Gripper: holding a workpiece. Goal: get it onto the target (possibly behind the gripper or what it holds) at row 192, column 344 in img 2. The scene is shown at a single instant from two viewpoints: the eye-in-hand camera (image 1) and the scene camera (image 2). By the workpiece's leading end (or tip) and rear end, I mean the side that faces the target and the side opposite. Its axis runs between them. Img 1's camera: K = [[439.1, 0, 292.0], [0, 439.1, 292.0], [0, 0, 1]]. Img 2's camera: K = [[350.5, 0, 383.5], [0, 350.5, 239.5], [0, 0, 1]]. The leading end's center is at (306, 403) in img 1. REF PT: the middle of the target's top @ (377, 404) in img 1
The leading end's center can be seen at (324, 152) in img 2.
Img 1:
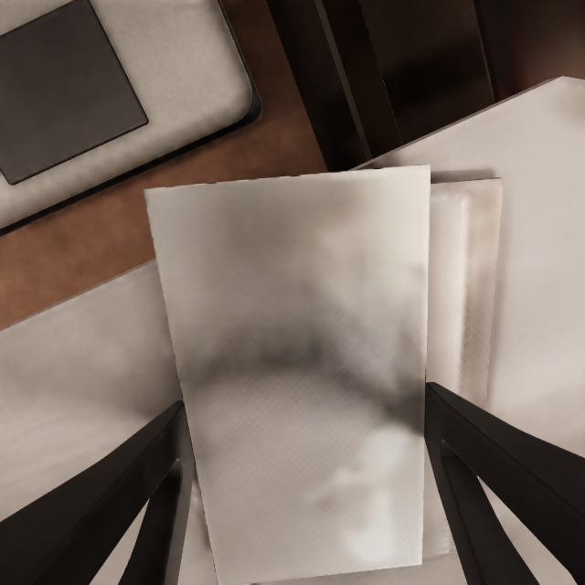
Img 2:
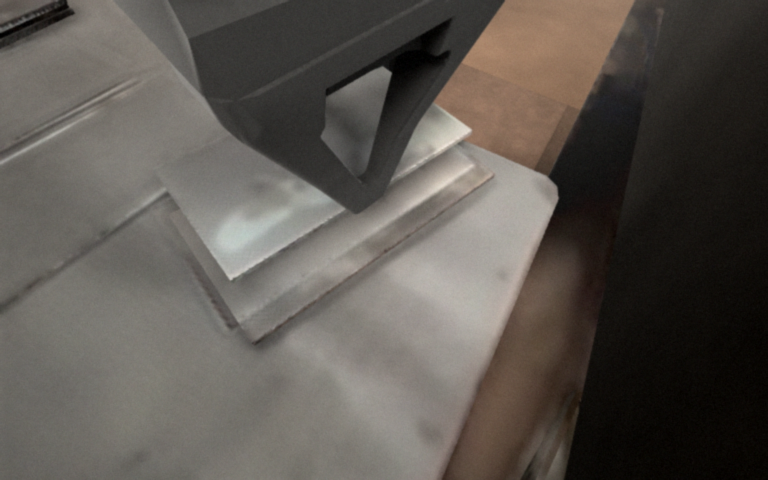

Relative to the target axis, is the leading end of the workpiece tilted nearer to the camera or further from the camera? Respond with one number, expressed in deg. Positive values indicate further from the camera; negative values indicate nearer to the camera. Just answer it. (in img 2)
-0.7
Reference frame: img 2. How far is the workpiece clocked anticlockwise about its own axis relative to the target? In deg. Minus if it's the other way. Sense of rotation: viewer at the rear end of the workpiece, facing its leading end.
0.6
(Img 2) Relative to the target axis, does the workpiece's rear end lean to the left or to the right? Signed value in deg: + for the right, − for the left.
-0.7
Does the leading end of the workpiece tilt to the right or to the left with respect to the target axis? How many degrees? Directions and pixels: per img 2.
0.7° right
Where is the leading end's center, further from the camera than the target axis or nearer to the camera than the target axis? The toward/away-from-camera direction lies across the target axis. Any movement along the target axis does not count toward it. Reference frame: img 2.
Further
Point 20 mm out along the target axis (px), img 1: (400, 453)
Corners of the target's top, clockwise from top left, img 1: (241, 197), (506, 176), (474, 550), (281, 574)
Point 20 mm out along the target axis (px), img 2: (343, 154)
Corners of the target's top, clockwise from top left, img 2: (166, 213), (401, 99), (496, 173), (251, 345)
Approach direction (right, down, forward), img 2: [-0.07, 0.53, 0.84]
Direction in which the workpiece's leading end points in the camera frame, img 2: [-0.05, 0.54, 0.84]
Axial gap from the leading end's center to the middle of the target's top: 0.33 cm
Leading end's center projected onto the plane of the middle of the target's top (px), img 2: (325, 158)
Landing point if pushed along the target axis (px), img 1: (304, 396)
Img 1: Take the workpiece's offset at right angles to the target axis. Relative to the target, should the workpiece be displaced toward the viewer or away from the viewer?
Away from the viewer
